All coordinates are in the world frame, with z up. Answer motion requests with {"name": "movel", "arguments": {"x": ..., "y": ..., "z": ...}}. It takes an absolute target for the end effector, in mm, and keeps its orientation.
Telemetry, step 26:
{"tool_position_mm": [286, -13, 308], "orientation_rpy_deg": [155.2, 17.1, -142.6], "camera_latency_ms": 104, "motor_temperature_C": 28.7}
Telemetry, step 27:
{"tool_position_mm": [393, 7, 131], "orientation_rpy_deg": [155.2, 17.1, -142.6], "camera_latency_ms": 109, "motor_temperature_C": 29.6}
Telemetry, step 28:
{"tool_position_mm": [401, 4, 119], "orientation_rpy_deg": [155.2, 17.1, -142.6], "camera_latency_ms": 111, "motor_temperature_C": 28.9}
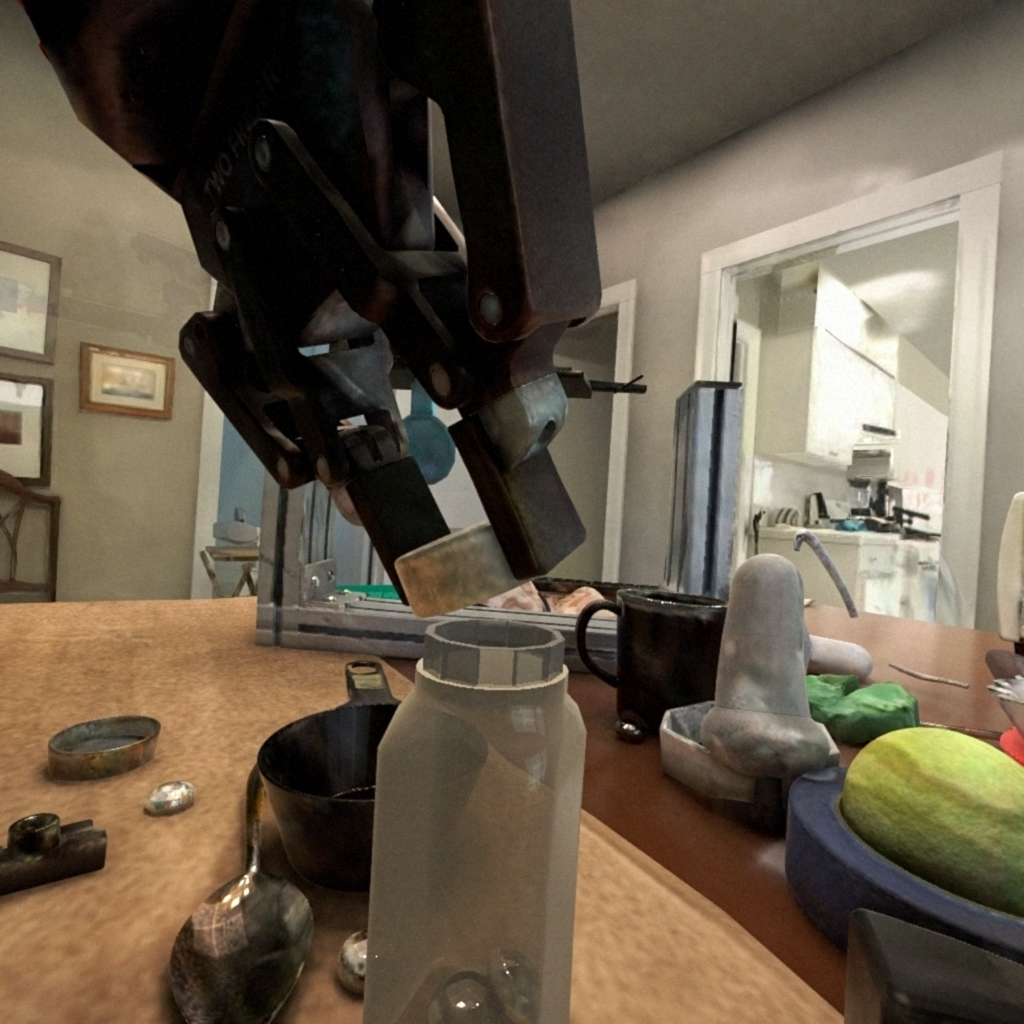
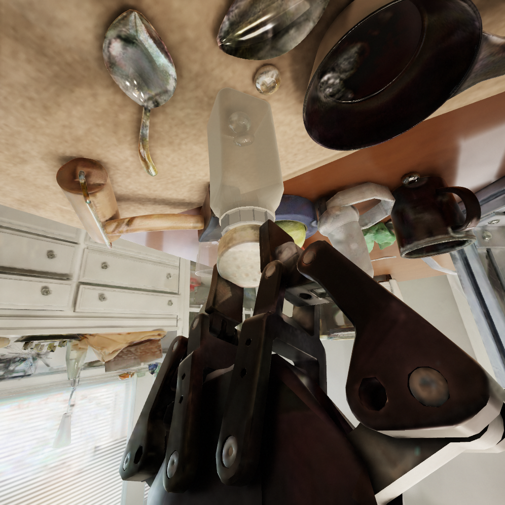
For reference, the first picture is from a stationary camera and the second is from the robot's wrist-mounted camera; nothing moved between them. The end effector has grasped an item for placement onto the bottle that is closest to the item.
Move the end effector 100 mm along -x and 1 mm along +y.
{"name": "movel", "arguments": {"x": 301, "y": 5, "z": 119}}
